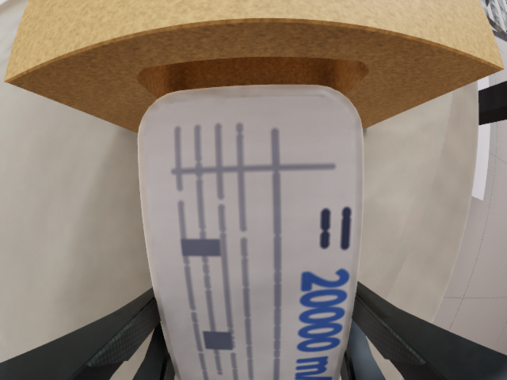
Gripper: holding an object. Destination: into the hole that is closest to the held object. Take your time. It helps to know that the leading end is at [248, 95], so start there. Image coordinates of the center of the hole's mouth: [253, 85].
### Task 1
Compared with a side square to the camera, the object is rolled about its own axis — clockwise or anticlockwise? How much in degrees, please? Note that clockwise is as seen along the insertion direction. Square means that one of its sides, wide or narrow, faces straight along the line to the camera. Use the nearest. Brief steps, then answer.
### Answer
Across its leading end, its midline runs from [174, 101] to [324, 95]
Square to the camera, that would run from [173, 101] to [323, 96]
So it's rolled about 2° anticlockwise
Answer: Anticlockwise, 2°
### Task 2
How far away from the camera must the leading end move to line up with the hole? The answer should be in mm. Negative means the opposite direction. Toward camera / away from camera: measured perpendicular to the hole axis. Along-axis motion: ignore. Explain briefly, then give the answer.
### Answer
Leading end at [248, 95], hole at [253, 85]
Gap along the axis ≈ 2.8 mm
Pushed straight in, it lands at [248, 88]
Its miss has a component of 2.9 px further from the camera
Scale that way ≈ 1.05 px/mm
Offset = 2.9 / 1.05 = 2.8 mm
Answer: -2.8
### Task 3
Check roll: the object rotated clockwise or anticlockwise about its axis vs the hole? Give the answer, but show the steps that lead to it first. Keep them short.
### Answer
Across its leading end, its midline runs from [174, 101] to [324, 95]
Matched to the hole, that would run from [173, 101] to [323, 96]
So it's rolled about 2° anticlockwise
Answer: Anticlockwise
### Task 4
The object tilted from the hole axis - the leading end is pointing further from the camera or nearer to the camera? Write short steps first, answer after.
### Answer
Leading end at [248, 95]
50 mm back along its center line: [253, 241]
If it were straight, that would be at [254, 244]
The difference has a component of 2.5 px further from the camera
At about 0.73 px/mm, that's 2.5 / 0.73 = 3.4 mm
Its rear end leans asin(3.4 / 50) = 4° that way, so its leading end points nearer to the camera
Answer: Nearer
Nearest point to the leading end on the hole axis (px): [253, 93]
